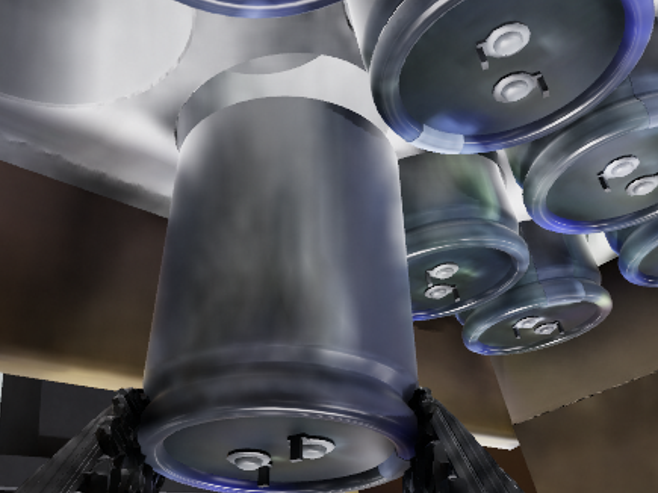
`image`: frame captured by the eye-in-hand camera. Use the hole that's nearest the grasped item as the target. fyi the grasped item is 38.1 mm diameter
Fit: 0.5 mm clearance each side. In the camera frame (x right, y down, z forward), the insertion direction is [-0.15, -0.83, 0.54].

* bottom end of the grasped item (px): (288, 170)
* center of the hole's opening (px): (284, 132)
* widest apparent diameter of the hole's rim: 212 px
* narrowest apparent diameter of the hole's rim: 135 px
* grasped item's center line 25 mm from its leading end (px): (285, 294)
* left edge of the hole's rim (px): (178, 149)
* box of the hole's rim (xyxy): [178, 55, 389, 192]
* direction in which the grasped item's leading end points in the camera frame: [0.00, -0.80, 0.60]
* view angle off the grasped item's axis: 50°
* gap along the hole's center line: 10.0 mm
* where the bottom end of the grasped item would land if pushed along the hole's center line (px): (281, 126)
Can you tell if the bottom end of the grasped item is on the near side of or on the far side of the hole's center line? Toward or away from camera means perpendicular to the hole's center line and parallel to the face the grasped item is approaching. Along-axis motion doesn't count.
near side
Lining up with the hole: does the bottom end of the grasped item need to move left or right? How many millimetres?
0.3 mm right
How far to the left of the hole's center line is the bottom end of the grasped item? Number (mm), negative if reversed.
0.3
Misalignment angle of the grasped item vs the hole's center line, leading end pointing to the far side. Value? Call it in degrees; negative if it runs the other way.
5
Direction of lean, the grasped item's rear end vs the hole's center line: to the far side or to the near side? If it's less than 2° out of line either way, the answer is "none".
near side
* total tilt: 9°
